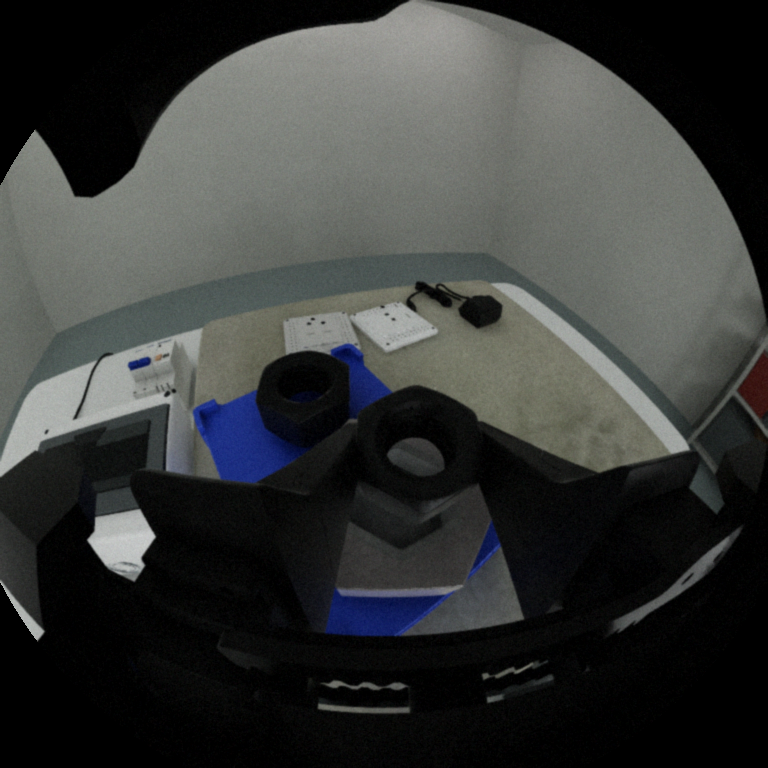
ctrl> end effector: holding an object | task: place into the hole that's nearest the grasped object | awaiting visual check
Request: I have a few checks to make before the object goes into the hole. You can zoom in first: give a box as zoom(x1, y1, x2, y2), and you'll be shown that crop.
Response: zoom(300, 390, 530, 620)
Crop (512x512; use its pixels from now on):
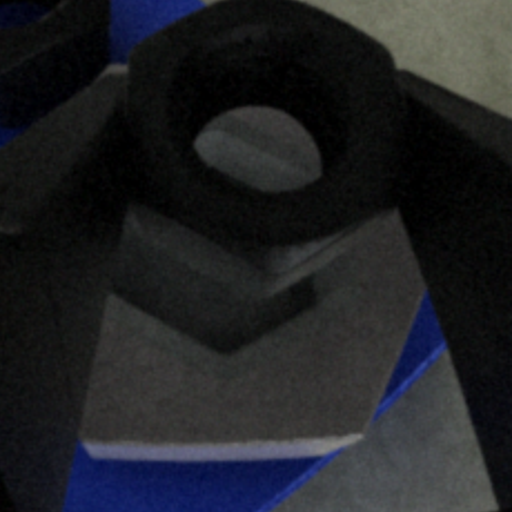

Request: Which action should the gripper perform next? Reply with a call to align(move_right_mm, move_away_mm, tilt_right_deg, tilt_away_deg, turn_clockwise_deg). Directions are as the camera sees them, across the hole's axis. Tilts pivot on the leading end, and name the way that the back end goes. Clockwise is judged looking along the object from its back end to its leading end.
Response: align(-2.6, -4.4, 1, 11, 0)
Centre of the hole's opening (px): [220, 233]
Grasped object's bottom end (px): [253, 173]
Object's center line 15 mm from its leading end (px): [261, 141]
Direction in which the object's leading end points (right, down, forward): [0.00, 0.58, 0.81]
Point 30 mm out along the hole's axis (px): [241, 157]
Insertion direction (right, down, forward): [-0.07, 0.71, 0.70]
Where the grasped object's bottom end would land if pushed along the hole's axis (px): [238, 218]
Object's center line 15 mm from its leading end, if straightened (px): [267, 127]
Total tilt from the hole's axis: 11 degrees
